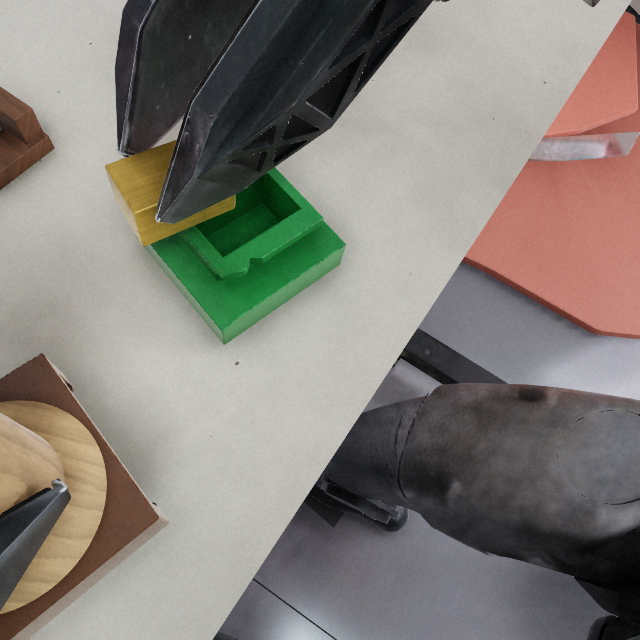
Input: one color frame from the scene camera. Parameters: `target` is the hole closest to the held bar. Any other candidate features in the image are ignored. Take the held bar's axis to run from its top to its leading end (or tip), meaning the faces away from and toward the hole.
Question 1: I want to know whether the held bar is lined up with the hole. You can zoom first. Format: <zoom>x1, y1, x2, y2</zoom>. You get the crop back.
<zoom>0, 70, 380, 450</zoom>
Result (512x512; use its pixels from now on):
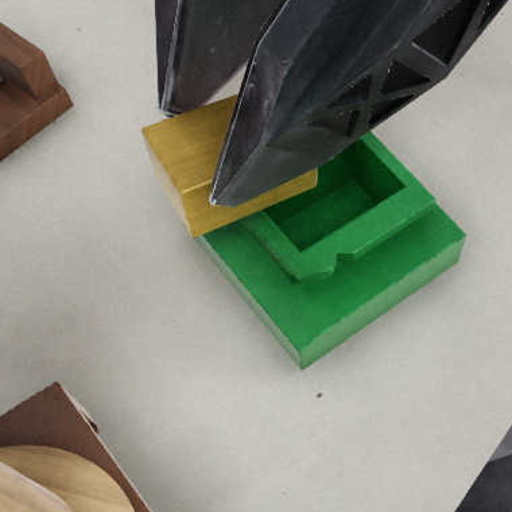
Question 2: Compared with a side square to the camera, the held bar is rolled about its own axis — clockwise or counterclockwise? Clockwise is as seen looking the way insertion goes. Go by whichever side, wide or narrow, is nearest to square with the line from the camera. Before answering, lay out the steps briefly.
Across its leading end, its midline runs from [174, 208] to [299, 158]
Square to the camera, that would run from [167, 189] to [306, 175]
So it's rolled about 19° counterclockwise
Final answer: counterclockwise
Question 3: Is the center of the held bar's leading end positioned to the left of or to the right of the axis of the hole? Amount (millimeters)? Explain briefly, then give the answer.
Leading end at [238, 182], hole at [329, 190]
Gap along the axis ≈ 8.1 mm
Pushed straight in, it lands at [243, 206]
Its miss has a component of 86.8 px left
Scale that way ≈ 4.96 px/mm
Offset = 86.8 / 4.96 = 17.5 mm
Final answer: left, 17.5 mm
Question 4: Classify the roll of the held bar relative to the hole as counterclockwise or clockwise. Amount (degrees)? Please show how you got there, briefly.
Across its leading end, its midline runs from [174, 208] to [299, 158]
Matched to the hole, that would run from [178, 214] to [294, 152]
So it's rolled about 8° clockwise
Final answer: clockwise, 8°
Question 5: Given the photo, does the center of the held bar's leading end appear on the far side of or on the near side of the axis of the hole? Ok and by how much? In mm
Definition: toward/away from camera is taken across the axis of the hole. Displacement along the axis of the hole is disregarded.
near side, 2.5 mm
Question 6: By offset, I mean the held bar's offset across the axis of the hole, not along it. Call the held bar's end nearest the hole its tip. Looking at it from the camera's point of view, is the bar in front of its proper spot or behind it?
front
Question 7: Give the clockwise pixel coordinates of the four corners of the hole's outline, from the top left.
[248, 193], [355, 132], [407, 186], [300, 253]
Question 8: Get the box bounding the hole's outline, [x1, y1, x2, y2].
[248, 132, 407, 253]
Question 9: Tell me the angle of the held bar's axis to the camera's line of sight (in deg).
37°
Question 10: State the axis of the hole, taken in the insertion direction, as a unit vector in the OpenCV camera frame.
[-0.12, 0.42, 0.90]
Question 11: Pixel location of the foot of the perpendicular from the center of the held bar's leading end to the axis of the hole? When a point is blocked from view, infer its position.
[328, 165]
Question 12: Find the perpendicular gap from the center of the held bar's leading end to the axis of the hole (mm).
17.7 mm
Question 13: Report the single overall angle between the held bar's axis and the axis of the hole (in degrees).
2°
